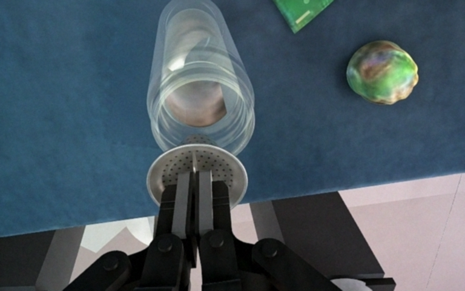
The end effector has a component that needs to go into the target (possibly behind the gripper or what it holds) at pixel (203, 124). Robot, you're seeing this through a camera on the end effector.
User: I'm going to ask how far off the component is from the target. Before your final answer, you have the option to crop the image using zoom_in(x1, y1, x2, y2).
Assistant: zoom_in(120, 50, 330, 260)
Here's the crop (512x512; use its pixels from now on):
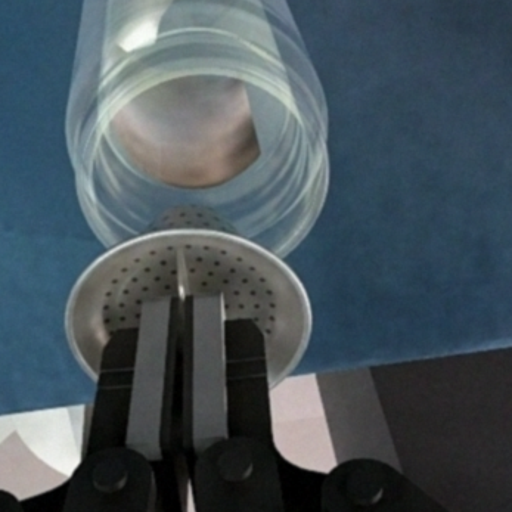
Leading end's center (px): [191, 243]
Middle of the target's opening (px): [204, 181]
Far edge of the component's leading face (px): [195, 282]
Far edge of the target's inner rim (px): [214, 275]
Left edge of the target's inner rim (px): [91, 192]
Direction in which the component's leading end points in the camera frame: [-0.06, -0.59, 0.81]
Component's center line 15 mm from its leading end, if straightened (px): [194, 282]
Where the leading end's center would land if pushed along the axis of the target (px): [188, 216]
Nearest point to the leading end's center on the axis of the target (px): [208, 206]
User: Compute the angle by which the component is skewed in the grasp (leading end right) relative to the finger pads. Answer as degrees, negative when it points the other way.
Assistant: -1
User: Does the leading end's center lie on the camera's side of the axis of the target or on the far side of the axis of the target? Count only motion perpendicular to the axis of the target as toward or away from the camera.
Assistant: Far side
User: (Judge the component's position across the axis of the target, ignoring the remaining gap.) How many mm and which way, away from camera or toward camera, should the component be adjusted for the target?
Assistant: 8.3 mm toward the camera.
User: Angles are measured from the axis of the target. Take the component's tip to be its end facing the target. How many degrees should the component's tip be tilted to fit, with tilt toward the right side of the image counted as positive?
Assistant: -4°
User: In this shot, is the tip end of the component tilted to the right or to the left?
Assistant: It's tilted to the right.
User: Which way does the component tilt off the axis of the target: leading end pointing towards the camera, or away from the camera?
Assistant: Towards
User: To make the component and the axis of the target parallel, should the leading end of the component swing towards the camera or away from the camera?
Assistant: Away
